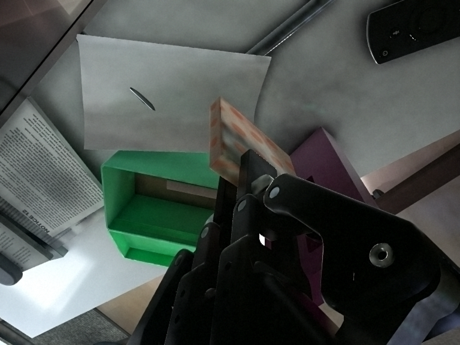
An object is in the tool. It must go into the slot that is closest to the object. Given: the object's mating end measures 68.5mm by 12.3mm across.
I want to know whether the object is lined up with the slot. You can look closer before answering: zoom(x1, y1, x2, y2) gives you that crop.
zoom(210, 80, 450, 320)
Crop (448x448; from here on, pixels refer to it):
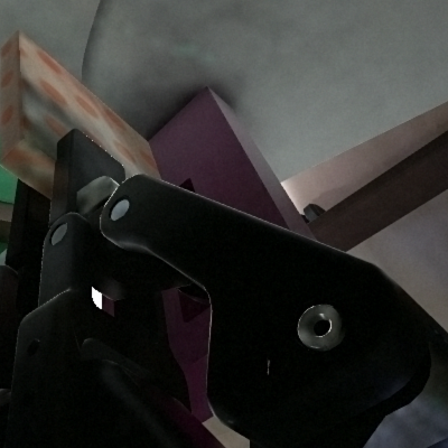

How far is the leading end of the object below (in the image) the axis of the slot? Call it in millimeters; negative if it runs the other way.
-2.8

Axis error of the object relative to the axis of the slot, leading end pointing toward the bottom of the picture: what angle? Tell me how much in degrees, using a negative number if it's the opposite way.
-3

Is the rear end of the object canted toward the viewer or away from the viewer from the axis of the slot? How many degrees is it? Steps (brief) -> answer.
If it were straight, the object would be seen about 65° from end-on
It's seen about 51° from end-on
Its rear end leans 65 - 51 = 14° toward the viewer, so its leading end points away from the viewer
Final answer: 14° toward

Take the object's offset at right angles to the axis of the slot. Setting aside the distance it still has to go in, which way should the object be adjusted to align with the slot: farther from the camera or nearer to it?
Nearer

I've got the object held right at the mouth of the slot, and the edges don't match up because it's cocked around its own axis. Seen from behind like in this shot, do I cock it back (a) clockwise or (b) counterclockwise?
b

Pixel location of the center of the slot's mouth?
[187, 239]

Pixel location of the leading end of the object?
[156, 204]

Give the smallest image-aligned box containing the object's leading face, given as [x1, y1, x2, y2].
[128, 141, 194, 284]

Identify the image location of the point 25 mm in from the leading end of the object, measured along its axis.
[111, 172]

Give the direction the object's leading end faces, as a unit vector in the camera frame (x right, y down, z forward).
[0.75, 0.49, 0.45]

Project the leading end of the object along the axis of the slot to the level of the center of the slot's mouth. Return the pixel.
[178, 222]

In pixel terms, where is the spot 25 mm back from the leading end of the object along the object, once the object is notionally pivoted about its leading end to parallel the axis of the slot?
[107, 164]
